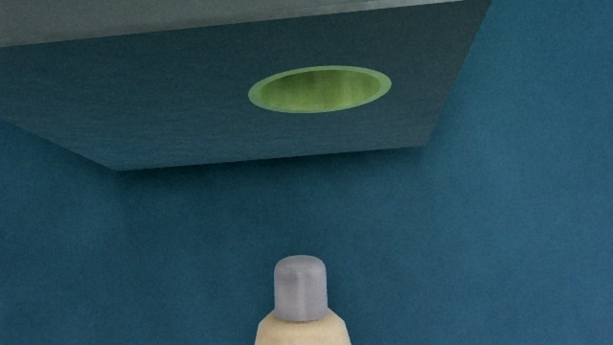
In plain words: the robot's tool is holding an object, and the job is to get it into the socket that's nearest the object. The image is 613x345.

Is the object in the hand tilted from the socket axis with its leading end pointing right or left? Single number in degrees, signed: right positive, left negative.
+2.0

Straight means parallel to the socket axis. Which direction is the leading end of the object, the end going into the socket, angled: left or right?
right

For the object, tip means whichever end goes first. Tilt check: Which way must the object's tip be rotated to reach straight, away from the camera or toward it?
The tip must be rotated 14.3° away from the camera.
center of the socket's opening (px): (319, 92)
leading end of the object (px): (299, 257)
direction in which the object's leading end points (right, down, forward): [-0.03, -1.00, -0.06]
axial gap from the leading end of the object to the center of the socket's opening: 20.5 mm
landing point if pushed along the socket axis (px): (289, 93)
